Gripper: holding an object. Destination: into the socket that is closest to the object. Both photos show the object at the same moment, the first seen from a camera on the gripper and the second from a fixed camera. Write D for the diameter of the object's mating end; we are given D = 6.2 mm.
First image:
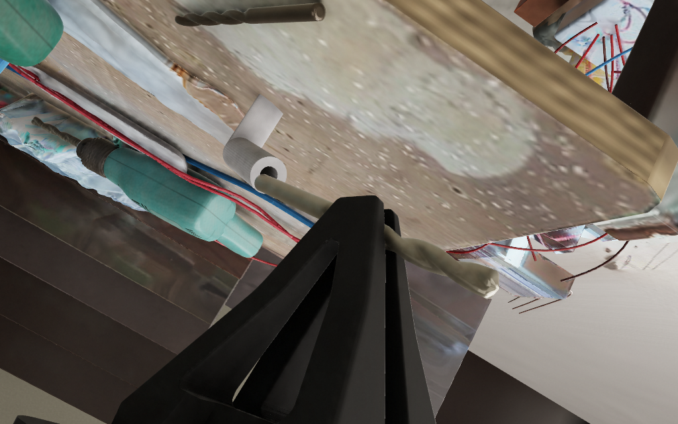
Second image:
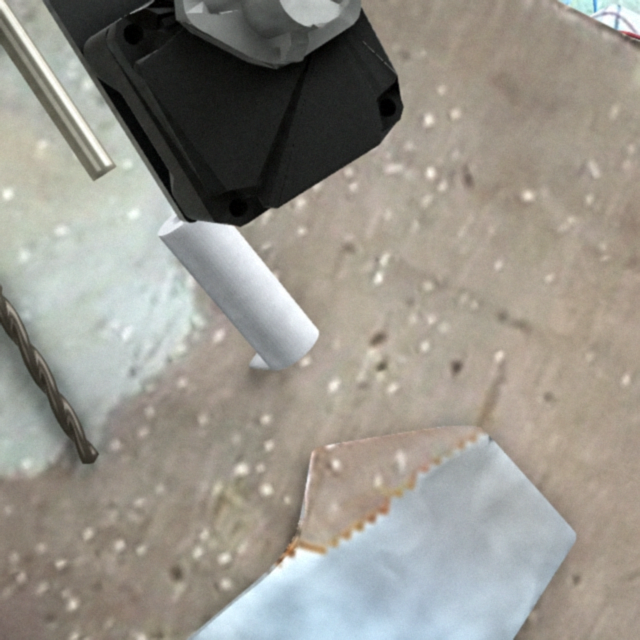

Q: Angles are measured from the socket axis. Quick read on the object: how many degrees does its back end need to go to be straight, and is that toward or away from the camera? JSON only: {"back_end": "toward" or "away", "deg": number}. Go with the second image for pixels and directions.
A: {"back_end": "toward", "deg": 8.5}

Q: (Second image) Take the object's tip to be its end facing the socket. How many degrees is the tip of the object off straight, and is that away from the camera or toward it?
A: 8.5°, toward the camera

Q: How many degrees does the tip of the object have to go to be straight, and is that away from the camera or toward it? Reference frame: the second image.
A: 8.5°, away from the camera

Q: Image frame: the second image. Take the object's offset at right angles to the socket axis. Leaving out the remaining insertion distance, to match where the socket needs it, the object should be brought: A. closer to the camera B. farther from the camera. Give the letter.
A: B

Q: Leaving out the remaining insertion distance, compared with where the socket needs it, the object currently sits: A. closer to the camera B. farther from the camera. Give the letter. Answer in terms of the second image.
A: A

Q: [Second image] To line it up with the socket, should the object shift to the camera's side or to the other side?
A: the other side

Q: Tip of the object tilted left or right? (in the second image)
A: Left

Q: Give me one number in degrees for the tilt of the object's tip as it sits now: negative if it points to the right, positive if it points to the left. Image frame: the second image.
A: +6.4°

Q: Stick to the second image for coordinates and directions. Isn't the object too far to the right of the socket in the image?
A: No
